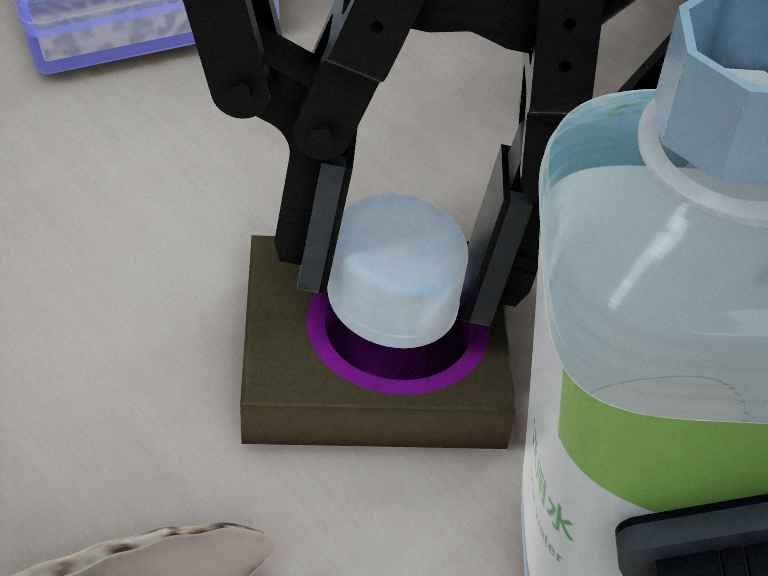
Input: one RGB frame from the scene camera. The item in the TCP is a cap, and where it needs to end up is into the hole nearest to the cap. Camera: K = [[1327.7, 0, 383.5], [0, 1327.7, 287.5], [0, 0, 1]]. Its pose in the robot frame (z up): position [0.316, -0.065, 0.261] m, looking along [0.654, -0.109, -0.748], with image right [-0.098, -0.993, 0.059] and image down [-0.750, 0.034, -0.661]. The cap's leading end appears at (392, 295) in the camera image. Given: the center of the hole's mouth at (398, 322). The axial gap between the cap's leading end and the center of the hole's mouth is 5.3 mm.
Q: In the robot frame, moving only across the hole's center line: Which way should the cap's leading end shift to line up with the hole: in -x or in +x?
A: -x

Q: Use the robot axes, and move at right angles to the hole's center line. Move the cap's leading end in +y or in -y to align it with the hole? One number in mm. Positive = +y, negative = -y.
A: -1.4

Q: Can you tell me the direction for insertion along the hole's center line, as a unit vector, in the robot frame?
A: [0.00, 0.00, -1.00]

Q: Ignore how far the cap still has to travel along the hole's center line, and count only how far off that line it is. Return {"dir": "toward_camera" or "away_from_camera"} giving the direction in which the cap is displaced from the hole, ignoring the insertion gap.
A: {"dir": "away_from_camera"}

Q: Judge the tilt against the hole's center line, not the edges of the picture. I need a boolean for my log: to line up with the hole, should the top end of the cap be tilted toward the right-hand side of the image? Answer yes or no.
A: no

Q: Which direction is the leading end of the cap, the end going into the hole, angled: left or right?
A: left

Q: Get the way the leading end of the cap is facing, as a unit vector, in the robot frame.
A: [0.02, 0.14, -0.99]

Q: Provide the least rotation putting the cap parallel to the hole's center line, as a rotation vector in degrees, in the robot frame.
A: [-8, 1, 0]
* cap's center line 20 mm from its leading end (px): (410, 240)
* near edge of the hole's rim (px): (392, 380)
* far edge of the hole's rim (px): (404, 268)
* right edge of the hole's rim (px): (472, 330)
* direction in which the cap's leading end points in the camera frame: [-0.20, 0.64, 0.74]
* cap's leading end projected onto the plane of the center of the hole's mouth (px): (391, 310)
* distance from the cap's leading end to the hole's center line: 4.2 mm
